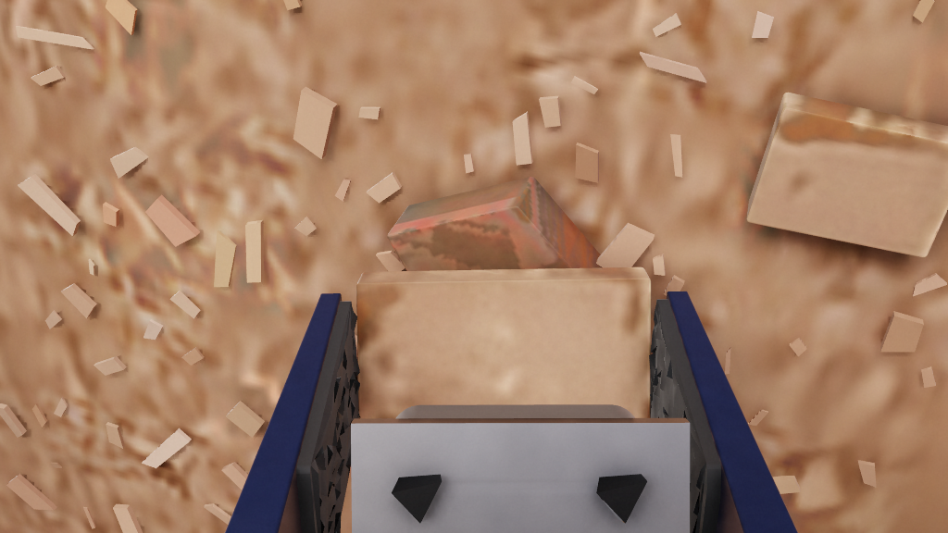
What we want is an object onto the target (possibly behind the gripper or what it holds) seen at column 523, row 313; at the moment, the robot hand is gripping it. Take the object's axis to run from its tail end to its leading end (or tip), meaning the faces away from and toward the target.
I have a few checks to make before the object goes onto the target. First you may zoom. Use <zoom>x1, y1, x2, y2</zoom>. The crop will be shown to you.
<zoom>270, 10, 790, 530</zoom>
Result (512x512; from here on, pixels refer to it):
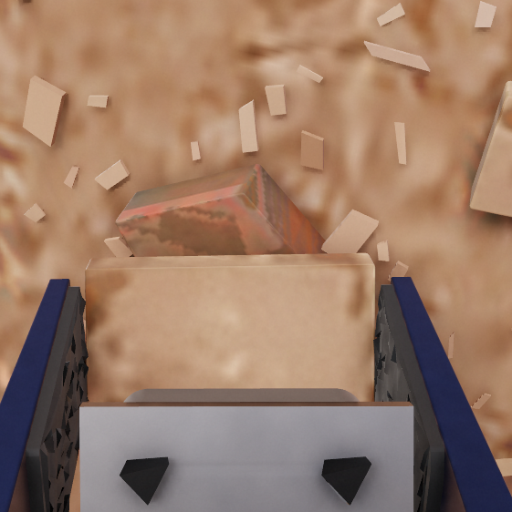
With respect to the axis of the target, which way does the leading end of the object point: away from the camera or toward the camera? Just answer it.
Away
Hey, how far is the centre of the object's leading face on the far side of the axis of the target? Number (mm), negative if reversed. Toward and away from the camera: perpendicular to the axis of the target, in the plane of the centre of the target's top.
+1
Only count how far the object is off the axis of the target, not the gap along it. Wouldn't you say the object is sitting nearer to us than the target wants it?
No
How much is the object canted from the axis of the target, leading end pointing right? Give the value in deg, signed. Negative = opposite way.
-8.4
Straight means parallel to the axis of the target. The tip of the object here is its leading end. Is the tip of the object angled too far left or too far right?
Too far left
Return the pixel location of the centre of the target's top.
(249, 298)
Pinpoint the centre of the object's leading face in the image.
(229, 338)
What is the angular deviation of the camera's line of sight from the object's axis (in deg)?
19.3 deg
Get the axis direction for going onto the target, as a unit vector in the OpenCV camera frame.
[0.27, -0.49, 0.83]
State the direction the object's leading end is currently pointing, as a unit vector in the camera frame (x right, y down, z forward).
[0.01, -0.25, 0.97]
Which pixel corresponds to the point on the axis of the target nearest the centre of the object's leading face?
(232, 336)
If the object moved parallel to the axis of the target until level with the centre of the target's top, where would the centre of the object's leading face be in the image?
(246, 300)
